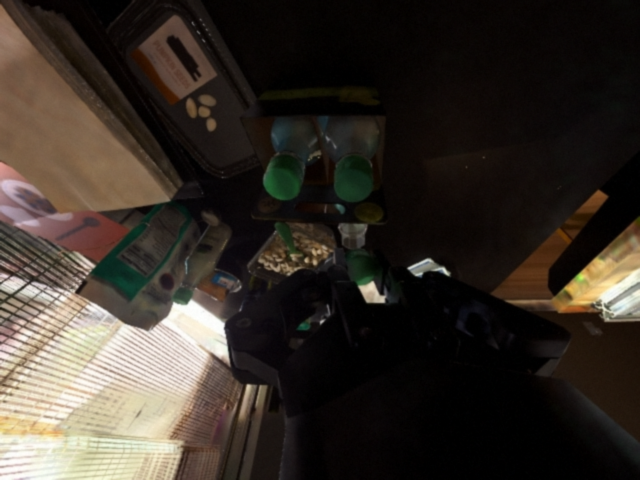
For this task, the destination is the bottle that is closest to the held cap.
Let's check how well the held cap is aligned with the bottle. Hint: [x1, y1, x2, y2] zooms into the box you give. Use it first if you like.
[300, 220, 400, 320]
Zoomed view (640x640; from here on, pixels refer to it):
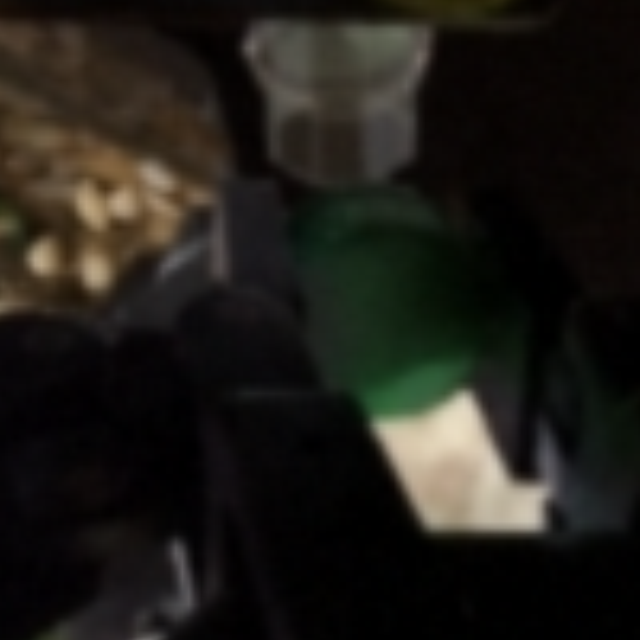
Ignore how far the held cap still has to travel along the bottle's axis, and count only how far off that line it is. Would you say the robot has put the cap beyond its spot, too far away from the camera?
Yes
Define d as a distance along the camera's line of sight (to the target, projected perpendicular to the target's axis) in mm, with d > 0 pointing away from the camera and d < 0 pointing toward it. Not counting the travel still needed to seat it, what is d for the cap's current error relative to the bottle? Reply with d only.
7
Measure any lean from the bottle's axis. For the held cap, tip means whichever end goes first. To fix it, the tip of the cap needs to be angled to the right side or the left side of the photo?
It needs to be angled to the right side.
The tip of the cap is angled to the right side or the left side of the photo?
It is angled to the left side.
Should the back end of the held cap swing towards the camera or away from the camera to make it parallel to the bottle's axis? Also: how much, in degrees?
away, 33.9°
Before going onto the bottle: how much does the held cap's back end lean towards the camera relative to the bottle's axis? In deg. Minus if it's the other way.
33.9
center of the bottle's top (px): (340, 140)
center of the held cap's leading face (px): (360, 269)
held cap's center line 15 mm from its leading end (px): (381, 314)
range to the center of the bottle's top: 17.5 cm
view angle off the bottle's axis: 49.3°
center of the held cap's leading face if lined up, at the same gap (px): (343, 239)
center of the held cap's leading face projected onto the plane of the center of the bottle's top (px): (357, 171)
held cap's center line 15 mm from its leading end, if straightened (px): (364, 370)
